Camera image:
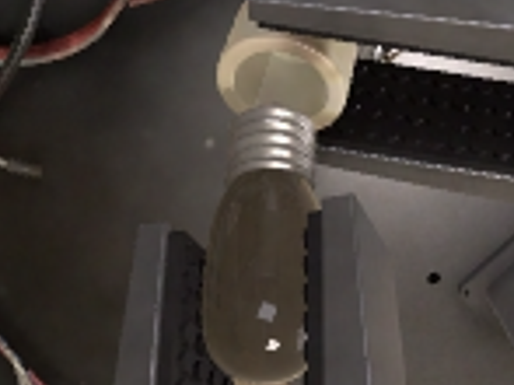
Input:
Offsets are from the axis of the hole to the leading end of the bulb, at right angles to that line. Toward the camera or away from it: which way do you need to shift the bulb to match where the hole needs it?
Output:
Toward
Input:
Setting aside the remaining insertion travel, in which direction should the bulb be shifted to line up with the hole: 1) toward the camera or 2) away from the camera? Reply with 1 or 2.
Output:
1
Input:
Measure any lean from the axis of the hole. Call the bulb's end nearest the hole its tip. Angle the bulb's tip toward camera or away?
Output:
away
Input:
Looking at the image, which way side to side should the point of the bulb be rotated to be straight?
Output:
Right
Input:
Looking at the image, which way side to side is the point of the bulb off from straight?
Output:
Left
